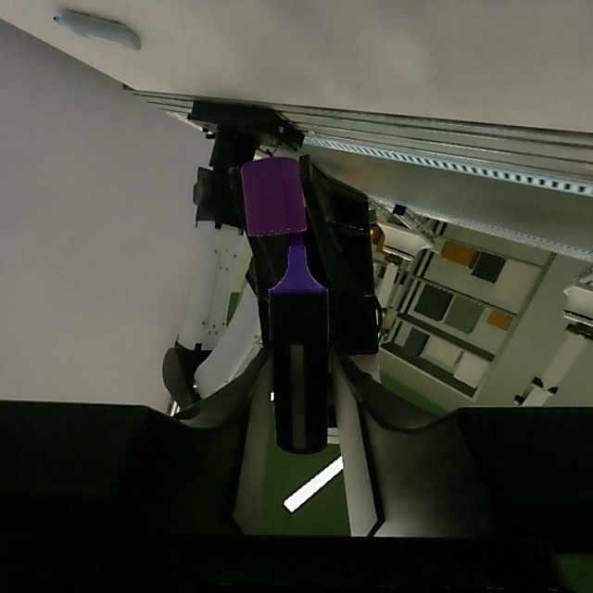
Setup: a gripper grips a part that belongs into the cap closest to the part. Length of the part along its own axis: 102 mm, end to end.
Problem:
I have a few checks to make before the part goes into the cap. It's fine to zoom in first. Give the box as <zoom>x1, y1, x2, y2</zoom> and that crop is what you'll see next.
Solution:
<zoom>180, 190, 340, 350</zoom>
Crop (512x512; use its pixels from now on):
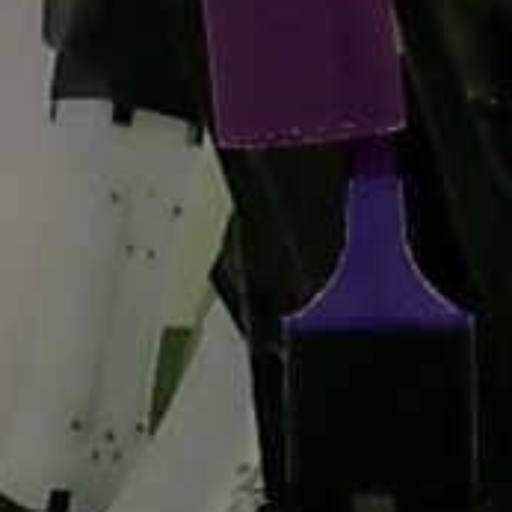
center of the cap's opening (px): (312, 135)
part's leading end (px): (374, 134)
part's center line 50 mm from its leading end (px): (382, 479)
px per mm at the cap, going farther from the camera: 0.8
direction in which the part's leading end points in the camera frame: [-0.02, -1.00, -0.04]
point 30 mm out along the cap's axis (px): (335, 343)
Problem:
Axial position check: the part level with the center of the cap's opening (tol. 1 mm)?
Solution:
yes
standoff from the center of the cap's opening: 1 mm
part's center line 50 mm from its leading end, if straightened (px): (409, 473)
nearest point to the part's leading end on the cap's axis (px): (312, 140)
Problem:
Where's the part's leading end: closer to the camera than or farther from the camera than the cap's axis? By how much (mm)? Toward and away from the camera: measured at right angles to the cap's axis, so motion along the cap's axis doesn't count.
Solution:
Hard to tell from this view: probably between 4 mm closer and 13 mm farther. I'd look again from closer, or from another side.
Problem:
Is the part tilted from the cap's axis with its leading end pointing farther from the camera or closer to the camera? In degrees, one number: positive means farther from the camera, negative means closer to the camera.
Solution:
4
